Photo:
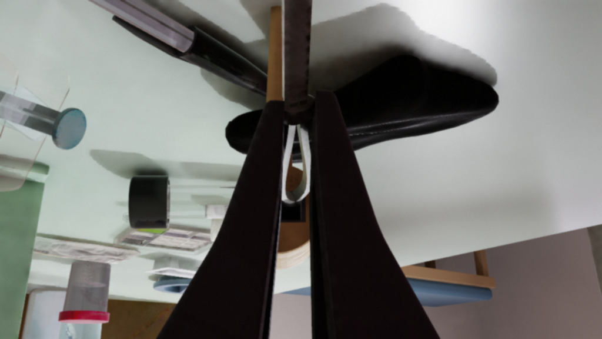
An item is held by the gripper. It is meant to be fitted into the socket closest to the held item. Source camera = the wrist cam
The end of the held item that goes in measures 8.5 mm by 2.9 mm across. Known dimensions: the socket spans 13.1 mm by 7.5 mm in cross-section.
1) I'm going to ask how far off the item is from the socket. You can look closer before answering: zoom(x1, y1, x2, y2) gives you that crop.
zoom(220, 120, 360, 260)
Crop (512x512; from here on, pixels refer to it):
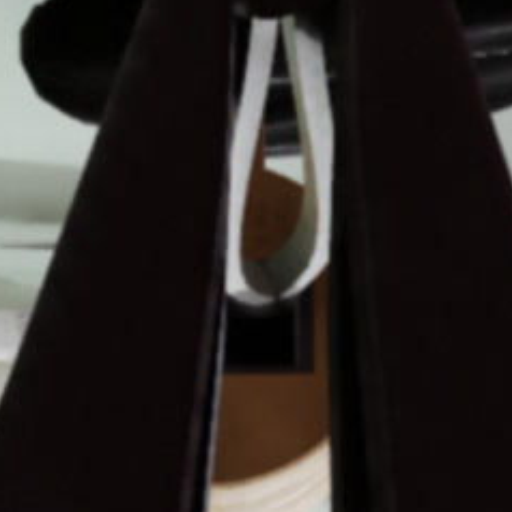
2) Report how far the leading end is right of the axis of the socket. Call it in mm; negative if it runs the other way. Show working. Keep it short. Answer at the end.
Leading end at [270, 282], socket at [210, 317]
Gap along the axis ≈ 7.5 mm
Pushed straight in, it lands at [269, 313]
Its miss has a component of 59.4 px right
Scale that way ≈ 13.42 px/mm
Offset = 59.4 / 13.42 = 4.4 mm
Final answer: +4.4
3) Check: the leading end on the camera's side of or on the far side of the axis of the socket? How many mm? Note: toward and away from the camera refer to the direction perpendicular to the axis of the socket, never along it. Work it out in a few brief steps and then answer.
Leading end at [270, 282], socket at [210, 317]
Gap along the axis ≈ 7.5 mm
Pushed straight in, it lands at [269, 313]
Its miss has a component of 1.8 px away from the camera
Scale that way ≈ 12.85 px/mm
Offset = 1.8 / 12.85 = 0.1 mm
Final answer: 0.1 mm to the far side
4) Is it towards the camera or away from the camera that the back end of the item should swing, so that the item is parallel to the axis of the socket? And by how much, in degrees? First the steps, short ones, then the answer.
If it were straight, the item would be seen about 18° from end-on
It's seen about 25° from end-on
Its back end leans 25 - 18 = 7° away from the camera, so its leading end points towards the camera
Final answer: 7° towards
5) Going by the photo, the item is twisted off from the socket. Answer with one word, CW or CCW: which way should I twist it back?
CW
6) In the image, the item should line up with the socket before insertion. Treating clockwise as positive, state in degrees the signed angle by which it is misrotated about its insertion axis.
-18°
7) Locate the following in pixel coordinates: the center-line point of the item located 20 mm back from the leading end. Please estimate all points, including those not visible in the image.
[273, 143]
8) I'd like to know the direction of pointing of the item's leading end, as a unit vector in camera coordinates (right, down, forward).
[-0.02, 0.48, 0.88]
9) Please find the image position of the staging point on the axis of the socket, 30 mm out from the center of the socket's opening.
[198, 169]
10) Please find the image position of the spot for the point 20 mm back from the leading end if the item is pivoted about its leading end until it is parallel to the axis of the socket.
[272, 180]
